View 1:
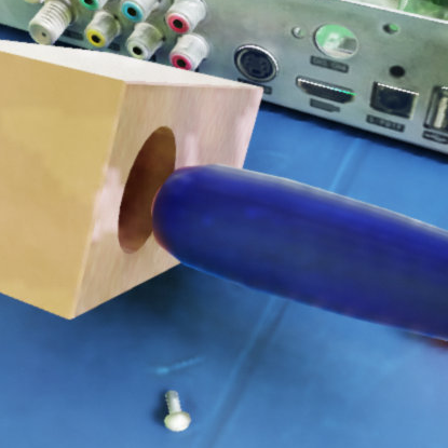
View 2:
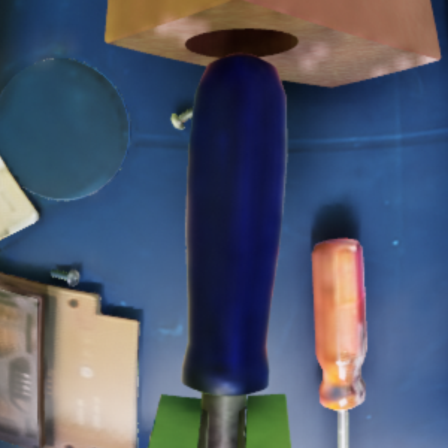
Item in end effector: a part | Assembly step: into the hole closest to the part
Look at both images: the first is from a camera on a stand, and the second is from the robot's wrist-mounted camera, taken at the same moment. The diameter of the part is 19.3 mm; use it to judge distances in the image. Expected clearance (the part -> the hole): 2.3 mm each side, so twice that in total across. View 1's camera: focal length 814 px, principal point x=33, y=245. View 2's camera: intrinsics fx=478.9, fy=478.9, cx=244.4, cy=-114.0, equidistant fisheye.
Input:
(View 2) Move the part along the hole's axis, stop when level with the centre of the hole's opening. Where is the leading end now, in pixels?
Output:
x=242, y=48

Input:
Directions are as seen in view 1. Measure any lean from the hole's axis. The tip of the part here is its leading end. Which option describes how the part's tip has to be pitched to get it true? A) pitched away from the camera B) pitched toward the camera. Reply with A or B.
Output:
B

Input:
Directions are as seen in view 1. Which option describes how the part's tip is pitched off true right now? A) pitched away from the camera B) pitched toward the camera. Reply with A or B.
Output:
A

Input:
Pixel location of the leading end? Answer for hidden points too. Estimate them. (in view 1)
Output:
x=162, y=203

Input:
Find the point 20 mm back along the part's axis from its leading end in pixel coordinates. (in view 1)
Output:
x=264, y=233

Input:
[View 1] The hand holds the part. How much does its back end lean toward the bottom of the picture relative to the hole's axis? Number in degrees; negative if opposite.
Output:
-1

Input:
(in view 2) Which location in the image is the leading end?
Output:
x=242, y=59

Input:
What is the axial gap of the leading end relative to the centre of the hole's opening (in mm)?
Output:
2 mm

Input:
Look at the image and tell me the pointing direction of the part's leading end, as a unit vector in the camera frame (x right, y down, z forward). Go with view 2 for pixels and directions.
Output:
[0.04, -0.74, 0.68]

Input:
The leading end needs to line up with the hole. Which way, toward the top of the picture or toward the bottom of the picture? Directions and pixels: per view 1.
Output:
up

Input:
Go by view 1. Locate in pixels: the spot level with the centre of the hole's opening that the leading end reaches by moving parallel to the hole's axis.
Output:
x=150, y=199

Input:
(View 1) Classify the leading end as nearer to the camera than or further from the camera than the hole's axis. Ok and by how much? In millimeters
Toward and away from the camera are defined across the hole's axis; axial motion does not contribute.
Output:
further, 2 mm

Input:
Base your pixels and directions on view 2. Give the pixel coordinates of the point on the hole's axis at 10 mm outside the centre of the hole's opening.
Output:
x=243, y=91

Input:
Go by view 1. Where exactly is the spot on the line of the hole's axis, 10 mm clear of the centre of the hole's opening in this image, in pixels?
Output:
x=200, y=206

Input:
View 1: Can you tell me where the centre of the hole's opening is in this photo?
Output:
x=148, y=190

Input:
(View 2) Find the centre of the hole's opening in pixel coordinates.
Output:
x=241, y=45

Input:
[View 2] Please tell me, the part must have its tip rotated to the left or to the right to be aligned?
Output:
To the left.

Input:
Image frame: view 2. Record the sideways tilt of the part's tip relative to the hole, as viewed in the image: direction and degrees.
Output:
Right, 4°

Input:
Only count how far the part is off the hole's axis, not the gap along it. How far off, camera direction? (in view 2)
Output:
3 mm too far from the camera.

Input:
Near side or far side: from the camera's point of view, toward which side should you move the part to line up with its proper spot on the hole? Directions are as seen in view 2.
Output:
Near side
